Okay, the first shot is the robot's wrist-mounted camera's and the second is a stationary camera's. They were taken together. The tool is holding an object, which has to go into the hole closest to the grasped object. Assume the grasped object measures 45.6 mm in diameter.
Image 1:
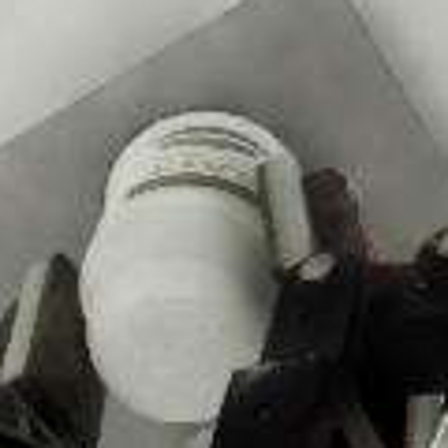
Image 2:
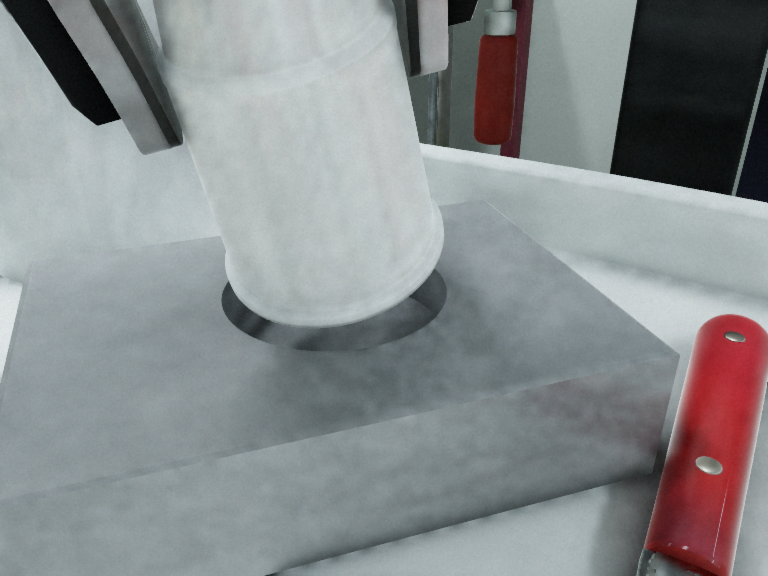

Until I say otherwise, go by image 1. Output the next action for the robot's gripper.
Tilt the object's rear end 5° right and 19° up in the image, pivoting on its leading end. Then guide it straight in.
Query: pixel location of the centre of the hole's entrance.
(203, 209)
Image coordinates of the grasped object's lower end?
(206, 211)
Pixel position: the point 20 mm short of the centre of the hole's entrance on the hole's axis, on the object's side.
(204, 208)
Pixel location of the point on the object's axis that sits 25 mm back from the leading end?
(197, 250)
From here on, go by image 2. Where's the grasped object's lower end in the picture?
(335, 245)
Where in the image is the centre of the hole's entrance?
(335, 288)
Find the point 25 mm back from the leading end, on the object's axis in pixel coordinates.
(307, 146)
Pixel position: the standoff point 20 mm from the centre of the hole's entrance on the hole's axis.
(331, 202)
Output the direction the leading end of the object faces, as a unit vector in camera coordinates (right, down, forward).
[0.15, 0.68, 0.72]
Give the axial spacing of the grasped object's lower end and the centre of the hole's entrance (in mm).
11 mm
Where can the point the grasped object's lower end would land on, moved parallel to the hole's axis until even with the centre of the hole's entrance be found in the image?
(337, 290)
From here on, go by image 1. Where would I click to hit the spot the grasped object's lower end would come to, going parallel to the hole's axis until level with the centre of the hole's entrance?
(206, 211)
